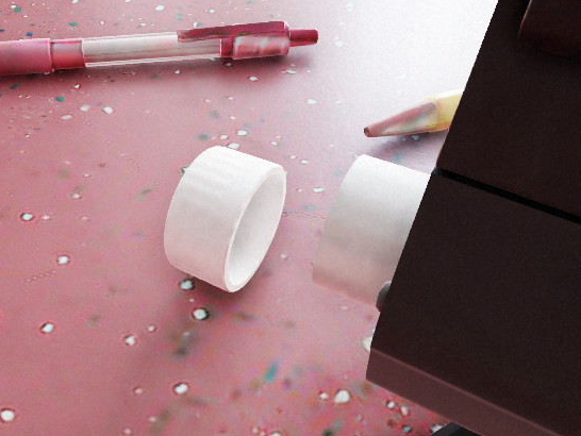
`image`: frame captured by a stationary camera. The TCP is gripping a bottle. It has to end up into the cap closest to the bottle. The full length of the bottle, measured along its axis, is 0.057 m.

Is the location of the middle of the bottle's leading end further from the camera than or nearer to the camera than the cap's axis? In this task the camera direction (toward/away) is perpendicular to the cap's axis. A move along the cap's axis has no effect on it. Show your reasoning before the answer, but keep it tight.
Leading end at (340, 221), cap at (256, 230)
Gap along the axis ≈ 19.1 mm
Pushed straight in, it lands at (251, 188)
Its miss has a component of 20.7 px nearer to the camera
Scale that way ≈ 1.45 px/mm
Offset = 20.7 / 1.45 = 14.3 mm
So: Nearer

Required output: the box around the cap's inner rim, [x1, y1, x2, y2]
[227, 173, 283, 284]

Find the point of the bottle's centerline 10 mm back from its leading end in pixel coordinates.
(391, 239)

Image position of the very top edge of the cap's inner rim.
(279, 173)

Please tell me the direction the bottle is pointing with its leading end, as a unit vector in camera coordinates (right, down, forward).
[-0.86, -0.36, 0.36]

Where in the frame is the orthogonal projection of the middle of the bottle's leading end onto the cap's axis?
(337, 261)

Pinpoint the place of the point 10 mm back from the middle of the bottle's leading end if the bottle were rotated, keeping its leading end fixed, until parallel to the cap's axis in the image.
(391, 240)
